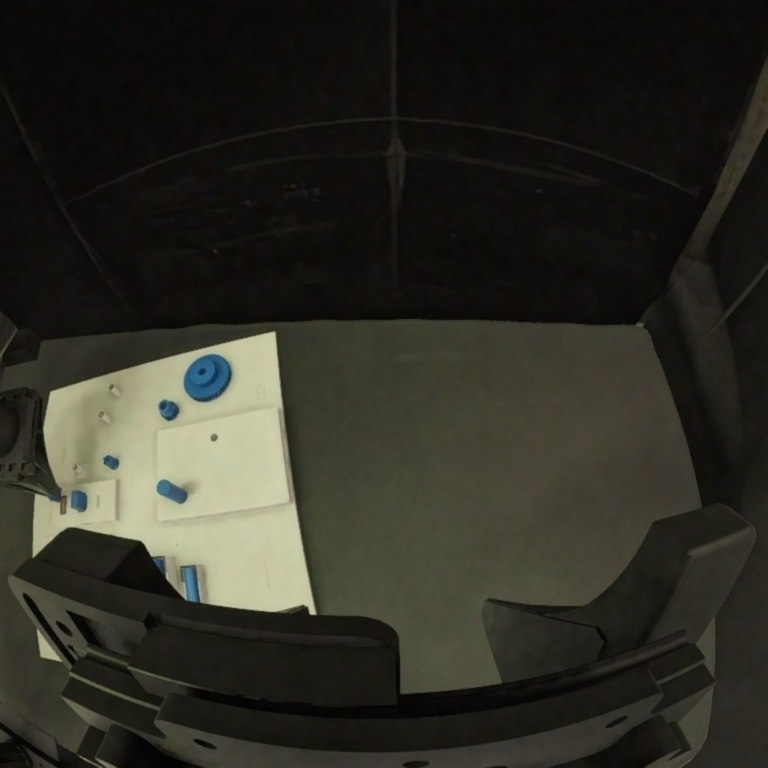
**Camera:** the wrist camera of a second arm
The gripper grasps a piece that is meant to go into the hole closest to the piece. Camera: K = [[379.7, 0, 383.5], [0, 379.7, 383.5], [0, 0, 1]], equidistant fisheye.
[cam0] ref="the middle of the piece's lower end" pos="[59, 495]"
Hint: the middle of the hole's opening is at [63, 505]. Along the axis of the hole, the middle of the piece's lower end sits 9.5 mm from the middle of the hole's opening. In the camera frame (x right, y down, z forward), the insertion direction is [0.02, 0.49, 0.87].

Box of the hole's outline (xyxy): [61, 497, 65, 512]
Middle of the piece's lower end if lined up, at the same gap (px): [58, 503]
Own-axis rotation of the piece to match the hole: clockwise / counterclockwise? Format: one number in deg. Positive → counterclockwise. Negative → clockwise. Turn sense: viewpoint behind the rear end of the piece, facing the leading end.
2
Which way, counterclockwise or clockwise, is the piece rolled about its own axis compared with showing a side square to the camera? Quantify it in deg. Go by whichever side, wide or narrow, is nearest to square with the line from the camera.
Counterclockwise, 21°
